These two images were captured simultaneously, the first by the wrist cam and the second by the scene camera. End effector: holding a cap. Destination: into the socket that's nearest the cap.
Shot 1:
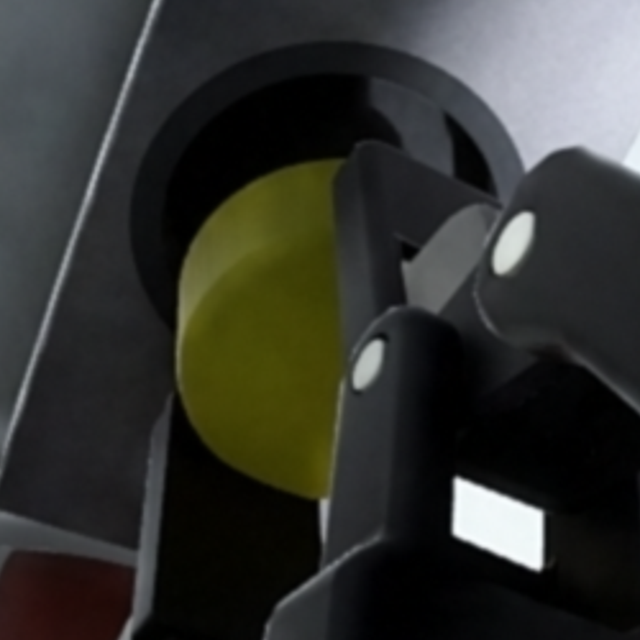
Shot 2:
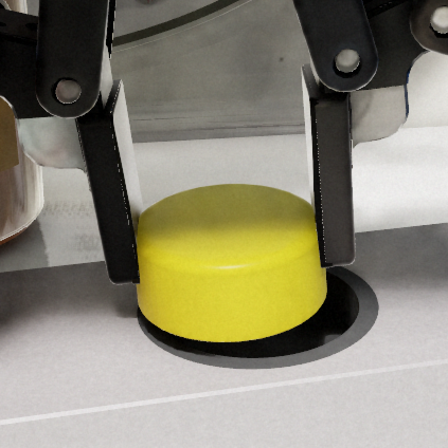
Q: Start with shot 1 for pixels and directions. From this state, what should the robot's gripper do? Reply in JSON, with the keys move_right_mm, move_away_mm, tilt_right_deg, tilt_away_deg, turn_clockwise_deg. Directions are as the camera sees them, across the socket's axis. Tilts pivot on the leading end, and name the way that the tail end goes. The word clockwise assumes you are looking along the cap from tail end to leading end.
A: {"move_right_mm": 0.2, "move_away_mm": -6.5, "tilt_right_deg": -1, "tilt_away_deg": -2, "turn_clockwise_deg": 0}
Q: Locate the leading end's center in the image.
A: (336, 298)
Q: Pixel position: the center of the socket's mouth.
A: (332, 233)
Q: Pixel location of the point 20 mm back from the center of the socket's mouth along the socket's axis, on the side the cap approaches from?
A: (339, 315)
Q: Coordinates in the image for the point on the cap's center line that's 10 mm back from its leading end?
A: (341, 343)
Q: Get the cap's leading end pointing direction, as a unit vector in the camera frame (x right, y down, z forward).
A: [-0.03, -0.49, 0.87]
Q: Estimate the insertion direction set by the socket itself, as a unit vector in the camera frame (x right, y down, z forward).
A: [-0.01, -0.46, 0.89]
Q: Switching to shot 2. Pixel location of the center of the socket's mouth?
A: (258, 305)
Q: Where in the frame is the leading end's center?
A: (232, 291)
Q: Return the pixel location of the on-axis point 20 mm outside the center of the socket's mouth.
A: (255, 220)
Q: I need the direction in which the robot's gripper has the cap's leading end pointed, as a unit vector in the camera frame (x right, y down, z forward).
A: [0.03, 0.90, 0.43]
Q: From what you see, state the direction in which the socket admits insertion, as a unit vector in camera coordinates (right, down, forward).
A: [0.01, 0.92, 0.39]
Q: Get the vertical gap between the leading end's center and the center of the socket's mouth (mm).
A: 5
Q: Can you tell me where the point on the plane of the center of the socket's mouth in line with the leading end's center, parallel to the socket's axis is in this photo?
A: (233, 314)
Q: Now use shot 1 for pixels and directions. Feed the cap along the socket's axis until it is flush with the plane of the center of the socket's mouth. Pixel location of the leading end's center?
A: (334, 276)
